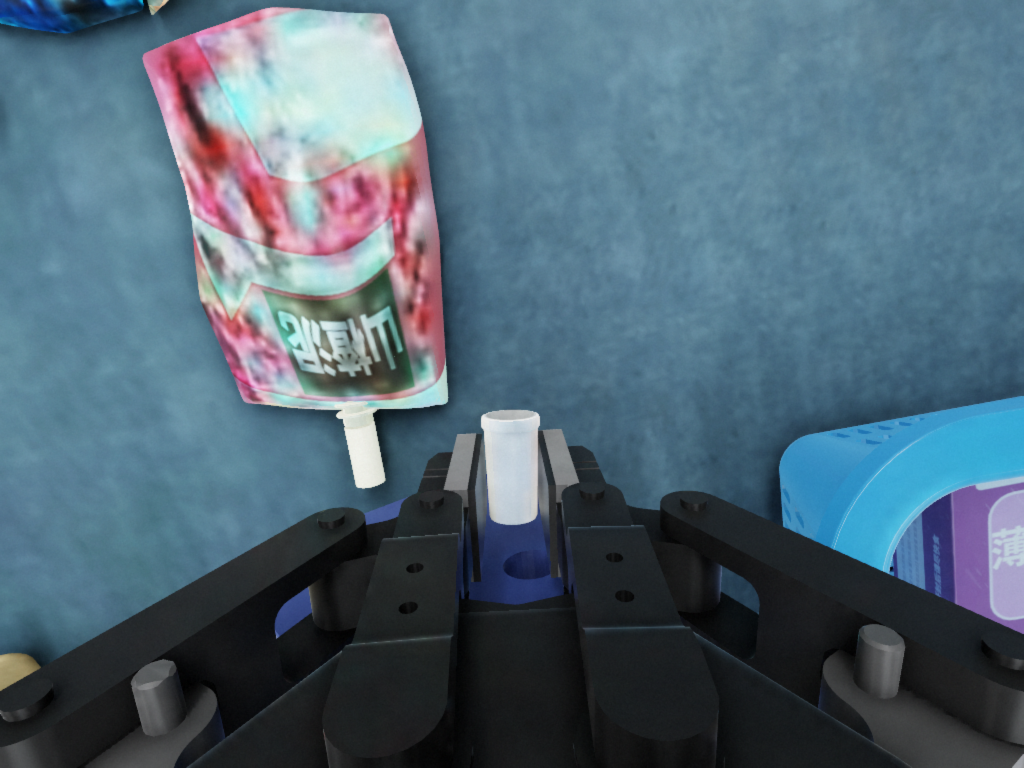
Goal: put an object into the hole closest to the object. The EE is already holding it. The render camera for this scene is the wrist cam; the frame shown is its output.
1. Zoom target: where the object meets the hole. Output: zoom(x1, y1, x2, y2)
zoom(370, 360, 620, 610)
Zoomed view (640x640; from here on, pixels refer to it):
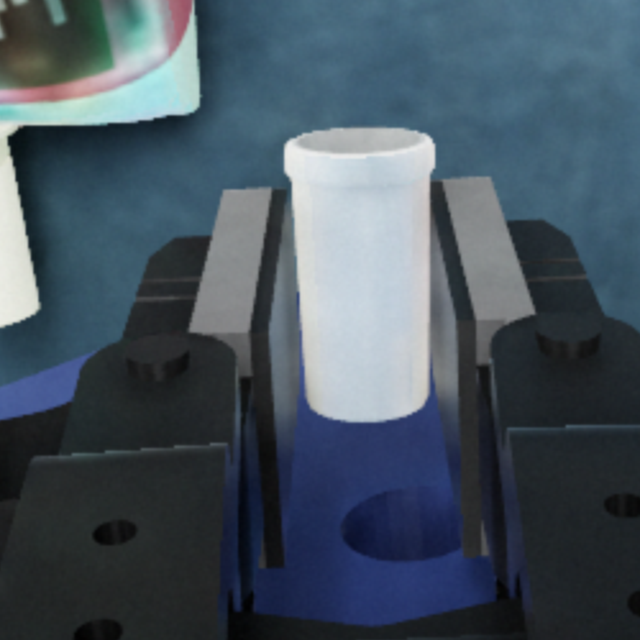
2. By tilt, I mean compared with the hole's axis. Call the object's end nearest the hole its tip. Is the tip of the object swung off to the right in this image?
No.
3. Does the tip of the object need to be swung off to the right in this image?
Yes.
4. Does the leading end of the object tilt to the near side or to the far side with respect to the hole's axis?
near side
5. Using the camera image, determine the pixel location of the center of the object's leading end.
[367, 401]
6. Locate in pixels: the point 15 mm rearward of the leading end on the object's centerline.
[363, 261]
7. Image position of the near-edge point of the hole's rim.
[417, 561]
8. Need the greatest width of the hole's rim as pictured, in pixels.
144
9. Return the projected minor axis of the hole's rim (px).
74
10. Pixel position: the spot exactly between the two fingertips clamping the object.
[362, 296]
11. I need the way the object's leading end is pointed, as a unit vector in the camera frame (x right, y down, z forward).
[0.03, 0.99, 0.15]
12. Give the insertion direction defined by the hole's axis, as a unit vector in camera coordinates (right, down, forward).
[0.10, 0.97, 0.21]
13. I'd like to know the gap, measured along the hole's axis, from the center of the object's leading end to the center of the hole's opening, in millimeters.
15
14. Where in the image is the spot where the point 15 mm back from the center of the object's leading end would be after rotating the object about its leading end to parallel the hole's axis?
[352, 264]
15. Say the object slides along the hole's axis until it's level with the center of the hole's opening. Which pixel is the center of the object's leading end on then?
[381, 530]
